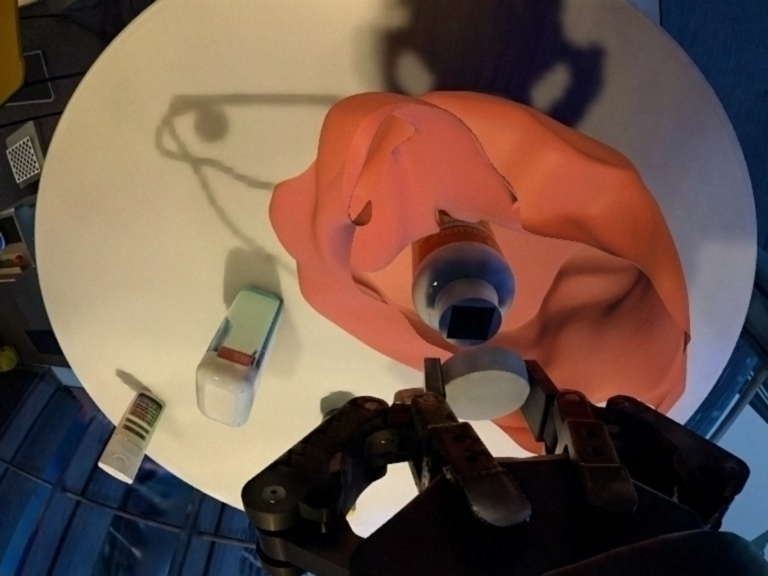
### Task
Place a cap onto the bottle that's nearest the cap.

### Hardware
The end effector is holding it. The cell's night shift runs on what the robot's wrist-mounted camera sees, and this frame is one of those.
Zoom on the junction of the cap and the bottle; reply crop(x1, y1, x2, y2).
crop(400, 260, 570, 430)
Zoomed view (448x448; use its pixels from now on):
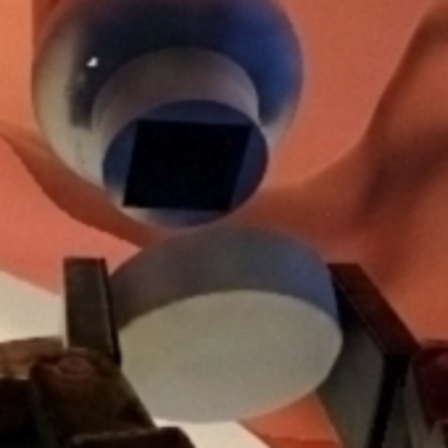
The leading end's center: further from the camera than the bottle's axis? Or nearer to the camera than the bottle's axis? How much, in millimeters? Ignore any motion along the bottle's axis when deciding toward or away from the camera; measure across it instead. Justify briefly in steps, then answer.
Leading end at x=215, y=303, bottle at x=186, y=167
Gap along the axis ≈ 27.7 mm
Pushed straight on, it lands at x=192, y=192
Its miss has a component of 26.0 px further from the camera
Scale that way ≈ 3.98 px/mm
Offset = 26.0 / 3.98 = 6.5 mm
So: Further, 6.5 mm
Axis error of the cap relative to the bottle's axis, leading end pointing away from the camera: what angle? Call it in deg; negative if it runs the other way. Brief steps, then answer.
If it were straight, the cap would be seen about 50° from end-on
It's seen about 54° from end-on
Its back end leans 54 - 50 = 4° further from the camera, so its leading end points nearer to the camera
So: -4
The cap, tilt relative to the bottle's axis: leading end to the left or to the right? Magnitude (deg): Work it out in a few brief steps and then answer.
Leading end at x=215, y=303
10 mm back along its center line: x=220, y=353
If it were straight, that would be at x=224, y=350
The difference has a component of 3.9 px to the left
At about 6.24 px/mm, that's 3.9 / 6.24 = 0.6 mm
Its back end leans asin(0.6 / 10) = 3° that way, so its leading end points to the right
So: Right, 3 degrees
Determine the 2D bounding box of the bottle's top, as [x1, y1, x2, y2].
[102, 99, 268, 228]
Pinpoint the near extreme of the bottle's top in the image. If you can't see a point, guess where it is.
x=171, y=101
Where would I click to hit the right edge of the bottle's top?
x=268, y=148
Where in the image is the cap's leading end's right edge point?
x=331, y=283
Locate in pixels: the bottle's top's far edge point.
x=198, y=226
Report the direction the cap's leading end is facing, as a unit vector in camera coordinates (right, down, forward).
[0.08, -0.65, 0.76]
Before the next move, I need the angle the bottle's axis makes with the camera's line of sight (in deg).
42 degrees
